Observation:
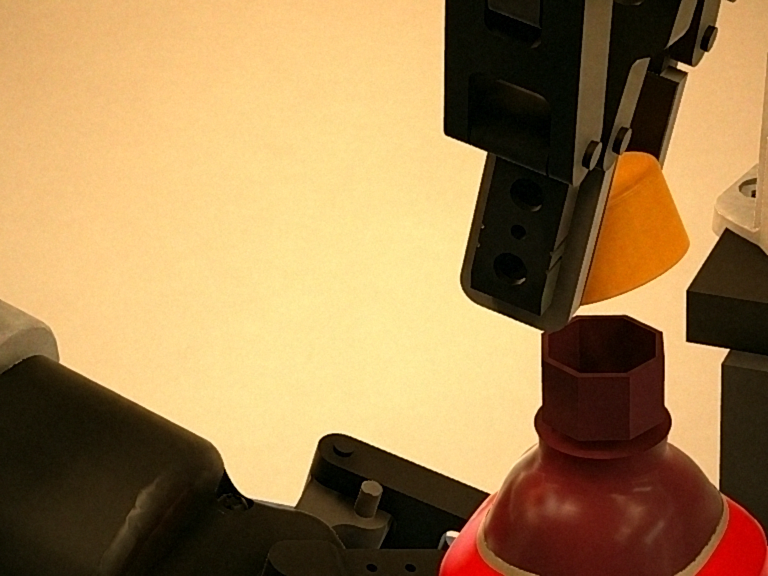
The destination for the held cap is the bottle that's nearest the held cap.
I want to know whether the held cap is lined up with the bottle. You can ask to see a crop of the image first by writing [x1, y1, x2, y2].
[420, 160, 690, 430]
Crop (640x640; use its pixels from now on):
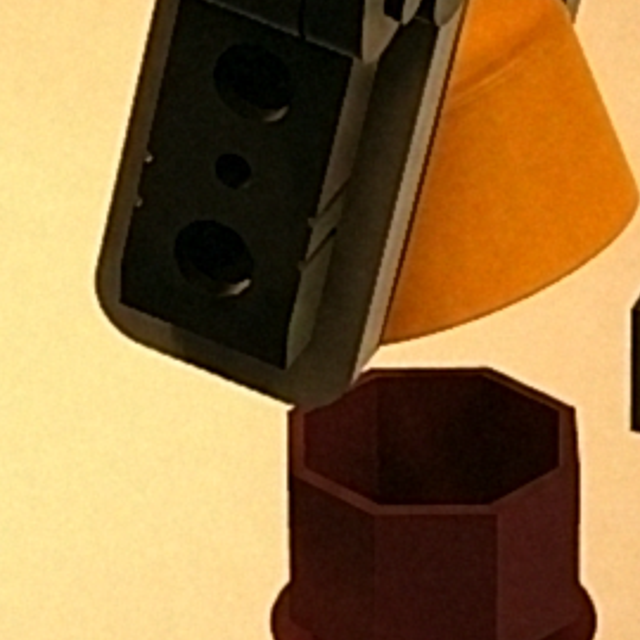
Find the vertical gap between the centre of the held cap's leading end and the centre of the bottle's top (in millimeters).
17
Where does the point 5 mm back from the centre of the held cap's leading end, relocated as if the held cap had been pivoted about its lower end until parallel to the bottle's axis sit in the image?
(459, 205)
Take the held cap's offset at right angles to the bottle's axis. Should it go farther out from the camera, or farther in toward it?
Farther out from the camera, 1 mm.
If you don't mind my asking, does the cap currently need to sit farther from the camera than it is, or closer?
farther
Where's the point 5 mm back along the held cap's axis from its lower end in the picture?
(437, 205)
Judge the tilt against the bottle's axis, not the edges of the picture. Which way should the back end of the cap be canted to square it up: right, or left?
It should be canted right.
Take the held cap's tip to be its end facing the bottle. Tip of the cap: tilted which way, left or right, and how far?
19.8° to the right
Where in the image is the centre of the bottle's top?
(432, 439)
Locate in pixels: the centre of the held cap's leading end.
(459, 261)
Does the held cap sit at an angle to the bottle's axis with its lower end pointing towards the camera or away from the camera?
towards
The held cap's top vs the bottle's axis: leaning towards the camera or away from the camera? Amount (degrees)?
9.3° away
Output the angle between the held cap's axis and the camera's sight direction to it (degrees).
71.4
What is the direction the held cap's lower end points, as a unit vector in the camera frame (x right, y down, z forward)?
[0.37, 0.88, 0.30]
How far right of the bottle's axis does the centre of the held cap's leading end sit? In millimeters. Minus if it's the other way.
2
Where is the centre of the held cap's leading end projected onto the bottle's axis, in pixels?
(431, 254)
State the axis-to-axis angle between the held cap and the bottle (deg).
21.8
